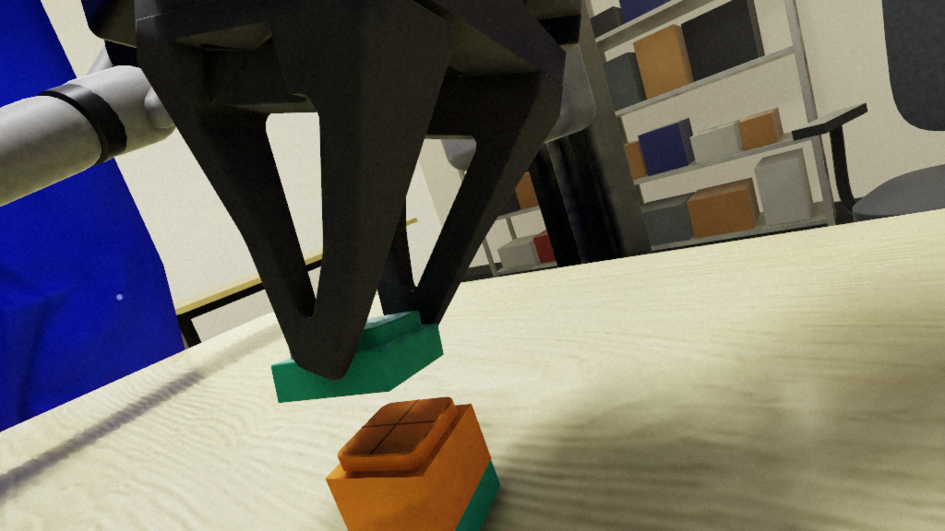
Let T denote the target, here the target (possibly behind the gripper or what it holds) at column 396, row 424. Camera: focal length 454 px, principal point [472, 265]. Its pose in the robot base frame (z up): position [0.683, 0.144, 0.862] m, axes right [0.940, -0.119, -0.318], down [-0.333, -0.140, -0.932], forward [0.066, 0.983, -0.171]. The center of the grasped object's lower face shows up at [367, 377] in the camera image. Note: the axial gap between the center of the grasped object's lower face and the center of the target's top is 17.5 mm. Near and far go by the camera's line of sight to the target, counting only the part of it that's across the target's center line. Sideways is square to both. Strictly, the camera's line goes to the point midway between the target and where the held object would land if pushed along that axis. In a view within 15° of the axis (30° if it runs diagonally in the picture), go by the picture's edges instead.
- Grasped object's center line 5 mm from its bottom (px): [363, 358]
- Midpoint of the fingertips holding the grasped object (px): [369, 355]
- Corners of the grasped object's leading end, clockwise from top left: [277, 403], [351, 366], [444, 354], [389, 391]
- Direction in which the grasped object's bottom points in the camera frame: [0.20, 0.98, 0.01]
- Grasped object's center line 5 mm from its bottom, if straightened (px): [360, 360]
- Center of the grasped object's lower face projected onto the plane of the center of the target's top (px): [390, 434]

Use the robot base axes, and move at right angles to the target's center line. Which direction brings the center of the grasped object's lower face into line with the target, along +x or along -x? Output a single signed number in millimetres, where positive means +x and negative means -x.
+1.4

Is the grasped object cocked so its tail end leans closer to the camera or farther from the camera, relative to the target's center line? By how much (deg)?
Farther, 7°

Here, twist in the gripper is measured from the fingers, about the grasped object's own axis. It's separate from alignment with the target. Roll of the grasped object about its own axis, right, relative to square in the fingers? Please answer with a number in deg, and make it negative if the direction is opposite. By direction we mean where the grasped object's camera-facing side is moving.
+12

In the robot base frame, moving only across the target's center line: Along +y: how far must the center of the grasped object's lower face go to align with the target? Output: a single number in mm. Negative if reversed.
+4.5

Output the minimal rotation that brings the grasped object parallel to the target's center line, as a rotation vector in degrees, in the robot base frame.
[9, -8, 0]

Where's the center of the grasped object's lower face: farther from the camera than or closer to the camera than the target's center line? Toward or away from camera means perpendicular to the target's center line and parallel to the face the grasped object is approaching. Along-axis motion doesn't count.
Closer

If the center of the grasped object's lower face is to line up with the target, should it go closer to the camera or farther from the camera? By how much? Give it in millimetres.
Farther, 4.1 mm

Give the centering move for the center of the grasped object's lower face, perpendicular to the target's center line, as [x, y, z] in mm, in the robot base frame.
[1.4, 4.5, 0.0]

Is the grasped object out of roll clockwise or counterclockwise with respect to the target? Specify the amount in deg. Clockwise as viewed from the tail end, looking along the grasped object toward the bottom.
Counterclockwise, 6°

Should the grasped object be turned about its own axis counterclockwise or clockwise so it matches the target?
Clockwise

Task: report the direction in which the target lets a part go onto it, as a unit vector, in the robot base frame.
[0.00, 0.00, -1.00]

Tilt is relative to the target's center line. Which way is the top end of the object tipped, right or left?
It's tipped right.

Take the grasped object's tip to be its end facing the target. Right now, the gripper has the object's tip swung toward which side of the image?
Left
